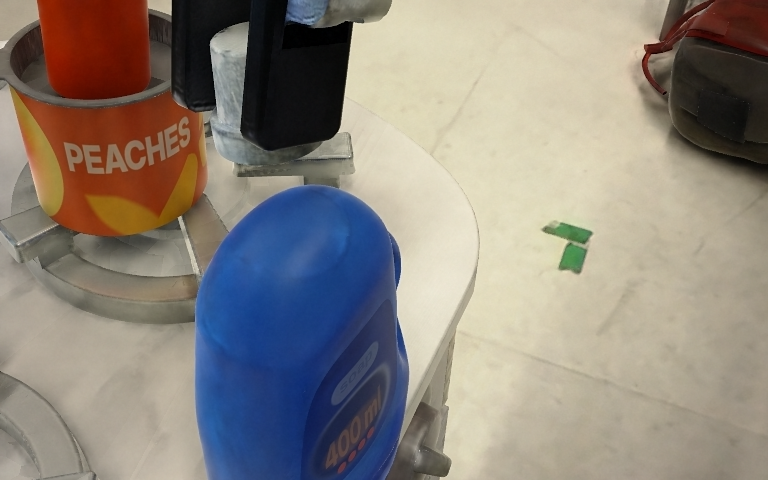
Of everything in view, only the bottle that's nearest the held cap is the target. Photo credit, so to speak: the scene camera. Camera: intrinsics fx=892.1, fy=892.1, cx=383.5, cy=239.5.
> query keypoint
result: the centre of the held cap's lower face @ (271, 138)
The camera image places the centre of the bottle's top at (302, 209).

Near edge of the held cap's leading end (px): (272, 166)
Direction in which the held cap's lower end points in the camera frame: [0.08, 0.82, 0.57]
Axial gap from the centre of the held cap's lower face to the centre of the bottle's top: 18.2 mm
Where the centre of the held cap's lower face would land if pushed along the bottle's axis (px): (276, 197)
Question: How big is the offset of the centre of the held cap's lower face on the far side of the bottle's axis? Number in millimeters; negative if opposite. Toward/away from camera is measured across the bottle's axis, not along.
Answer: 4.8
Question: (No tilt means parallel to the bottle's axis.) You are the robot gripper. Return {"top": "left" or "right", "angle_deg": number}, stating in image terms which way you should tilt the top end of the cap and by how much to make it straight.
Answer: {"top": "right", "angle_deg": 4}
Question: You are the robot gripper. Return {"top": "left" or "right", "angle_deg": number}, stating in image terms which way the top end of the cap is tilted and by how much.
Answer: {"top": "left", "angle_deg": 4}
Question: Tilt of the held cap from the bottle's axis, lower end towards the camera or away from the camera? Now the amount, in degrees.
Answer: Towards, 11 degrees
